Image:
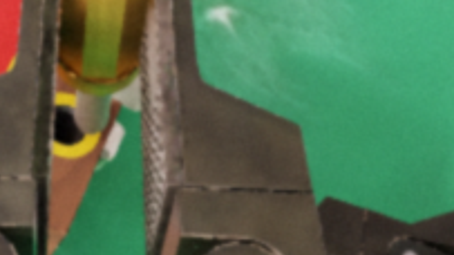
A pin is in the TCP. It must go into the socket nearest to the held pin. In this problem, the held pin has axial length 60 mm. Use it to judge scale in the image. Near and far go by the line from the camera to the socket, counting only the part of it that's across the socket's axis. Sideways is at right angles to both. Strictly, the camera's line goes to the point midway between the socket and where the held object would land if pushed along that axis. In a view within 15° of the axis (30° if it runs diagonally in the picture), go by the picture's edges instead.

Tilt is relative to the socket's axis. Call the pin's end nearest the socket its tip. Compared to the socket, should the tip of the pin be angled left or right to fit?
Left.
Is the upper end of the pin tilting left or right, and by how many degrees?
Left, 11.2 degrees
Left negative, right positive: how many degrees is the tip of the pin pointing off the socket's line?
11.2°
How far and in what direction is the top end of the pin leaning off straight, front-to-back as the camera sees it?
8.3° toward the camera
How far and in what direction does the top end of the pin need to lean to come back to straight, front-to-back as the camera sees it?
8.3° away from the camera
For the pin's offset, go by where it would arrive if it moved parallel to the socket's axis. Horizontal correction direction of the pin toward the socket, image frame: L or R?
L
